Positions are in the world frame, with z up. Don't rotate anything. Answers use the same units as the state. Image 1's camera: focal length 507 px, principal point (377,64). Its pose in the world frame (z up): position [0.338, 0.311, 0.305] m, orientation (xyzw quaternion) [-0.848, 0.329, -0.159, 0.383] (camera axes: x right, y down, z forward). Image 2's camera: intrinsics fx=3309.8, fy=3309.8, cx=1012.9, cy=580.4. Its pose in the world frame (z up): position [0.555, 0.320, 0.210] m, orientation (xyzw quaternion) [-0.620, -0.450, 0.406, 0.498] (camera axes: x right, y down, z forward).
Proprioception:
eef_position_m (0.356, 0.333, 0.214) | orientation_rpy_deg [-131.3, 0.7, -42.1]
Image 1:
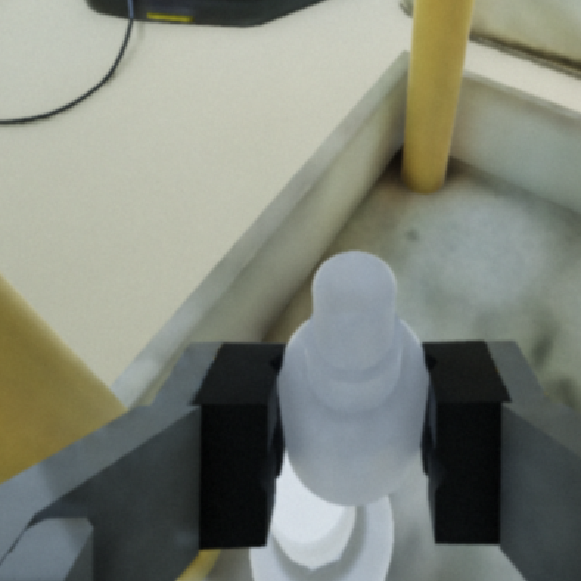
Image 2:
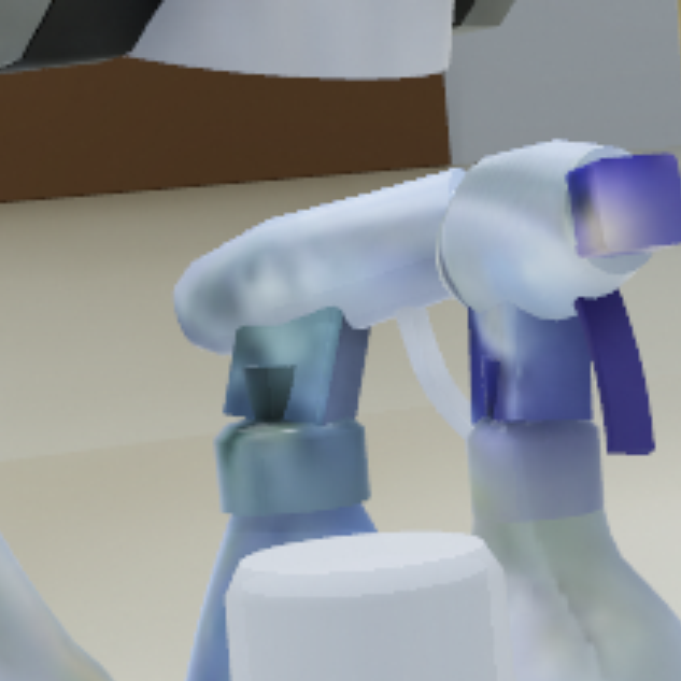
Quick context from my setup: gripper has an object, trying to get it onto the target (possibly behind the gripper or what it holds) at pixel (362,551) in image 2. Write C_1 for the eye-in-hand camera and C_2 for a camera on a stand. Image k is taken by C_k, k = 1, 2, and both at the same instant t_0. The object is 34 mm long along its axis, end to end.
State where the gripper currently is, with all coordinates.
(0.356, 0.333, 0.214)
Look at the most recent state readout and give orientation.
[-131.3, 0.7, -42.1]
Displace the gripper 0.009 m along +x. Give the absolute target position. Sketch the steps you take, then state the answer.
Now at (0.356, 0.333, 0.214)
Move by (0.009, 0.000, 0.000)
x: 0.356 + 0.009 = 0.365
y: 0.333 + 0.000 = 0.333
z: 0.214 + 0.000 = 0.214
So: (0.365, 0.333, 0.214)
